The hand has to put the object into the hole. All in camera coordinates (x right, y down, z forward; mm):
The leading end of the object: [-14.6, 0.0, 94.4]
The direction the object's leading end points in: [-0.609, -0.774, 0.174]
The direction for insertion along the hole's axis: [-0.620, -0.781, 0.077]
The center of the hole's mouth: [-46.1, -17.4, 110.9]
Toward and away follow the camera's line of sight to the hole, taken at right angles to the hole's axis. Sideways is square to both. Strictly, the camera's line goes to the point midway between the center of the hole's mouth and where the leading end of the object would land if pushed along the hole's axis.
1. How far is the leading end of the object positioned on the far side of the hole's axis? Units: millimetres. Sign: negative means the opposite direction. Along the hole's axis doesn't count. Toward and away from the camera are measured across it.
-16.2
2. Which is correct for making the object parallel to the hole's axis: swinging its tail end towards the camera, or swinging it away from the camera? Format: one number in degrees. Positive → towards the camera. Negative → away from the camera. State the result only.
-5
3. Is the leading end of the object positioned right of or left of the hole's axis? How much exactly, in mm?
11.1 mm right
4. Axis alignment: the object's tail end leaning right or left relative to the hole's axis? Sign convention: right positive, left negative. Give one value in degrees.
-1
